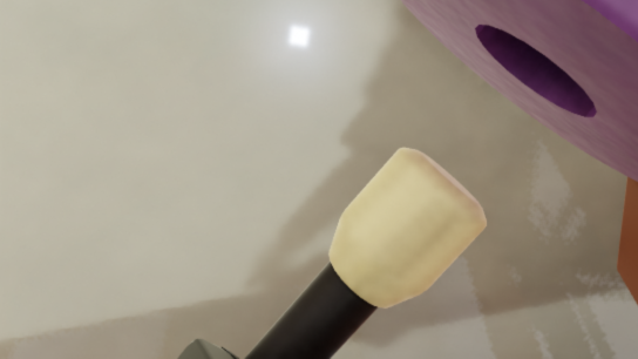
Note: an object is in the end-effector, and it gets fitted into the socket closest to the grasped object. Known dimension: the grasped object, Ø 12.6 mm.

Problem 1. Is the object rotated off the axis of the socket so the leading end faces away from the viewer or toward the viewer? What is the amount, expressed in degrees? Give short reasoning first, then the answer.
If it were straight, the object would be seen about 90° from end-on
It's seen about 94° from end-on
Its tail end leans 94 - 90 = 4° away from the viewer, so its leading end points toward the viewer
So: toward, 4°
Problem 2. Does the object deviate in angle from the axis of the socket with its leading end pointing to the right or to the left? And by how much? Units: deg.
right, 3°
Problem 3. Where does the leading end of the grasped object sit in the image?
(450, 177)
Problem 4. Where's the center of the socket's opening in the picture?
(533, 71)
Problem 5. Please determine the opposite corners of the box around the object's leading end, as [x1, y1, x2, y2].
[407, 139, 494, 217]
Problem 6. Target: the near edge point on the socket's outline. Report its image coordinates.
(545, 56)
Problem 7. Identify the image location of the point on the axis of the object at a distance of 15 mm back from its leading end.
(361, 275)
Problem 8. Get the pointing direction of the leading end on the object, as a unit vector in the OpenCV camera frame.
[0.65, -0.75, -0.12]
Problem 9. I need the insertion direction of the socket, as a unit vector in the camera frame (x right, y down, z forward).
[0.62, -0.78, -0.06]
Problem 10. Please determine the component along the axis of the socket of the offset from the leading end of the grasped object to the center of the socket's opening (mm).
14.6 mm
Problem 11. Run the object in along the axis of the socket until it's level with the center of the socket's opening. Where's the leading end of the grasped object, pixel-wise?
(535, 73)
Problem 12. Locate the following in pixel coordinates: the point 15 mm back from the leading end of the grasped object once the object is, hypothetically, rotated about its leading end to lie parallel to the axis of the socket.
(365, 281)
